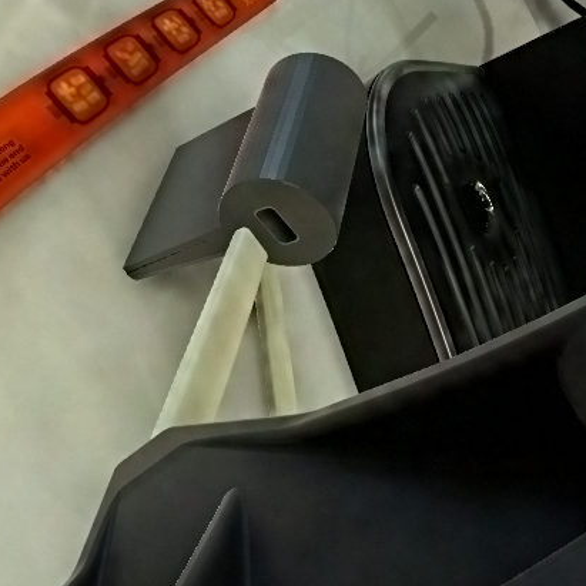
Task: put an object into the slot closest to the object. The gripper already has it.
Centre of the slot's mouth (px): [276, 225]
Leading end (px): [252, 241]
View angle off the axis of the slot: 48 deg
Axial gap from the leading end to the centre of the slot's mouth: 8.0 mm
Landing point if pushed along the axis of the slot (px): [261, 215]
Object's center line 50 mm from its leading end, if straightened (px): [185, 441]

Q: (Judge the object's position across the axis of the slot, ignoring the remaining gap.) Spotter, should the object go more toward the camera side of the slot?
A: No

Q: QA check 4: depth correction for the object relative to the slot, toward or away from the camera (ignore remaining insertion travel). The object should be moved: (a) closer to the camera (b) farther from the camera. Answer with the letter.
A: b

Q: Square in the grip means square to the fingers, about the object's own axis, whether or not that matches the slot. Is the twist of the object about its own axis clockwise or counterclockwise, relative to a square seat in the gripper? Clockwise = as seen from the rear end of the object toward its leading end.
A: Clockwise

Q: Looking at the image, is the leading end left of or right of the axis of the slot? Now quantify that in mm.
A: Left, 4.0 mm

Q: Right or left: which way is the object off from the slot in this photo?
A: It's off to the left.

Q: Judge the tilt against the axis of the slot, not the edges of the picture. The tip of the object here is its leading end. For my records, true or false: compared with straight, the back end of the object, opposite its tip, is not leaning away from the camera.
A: True
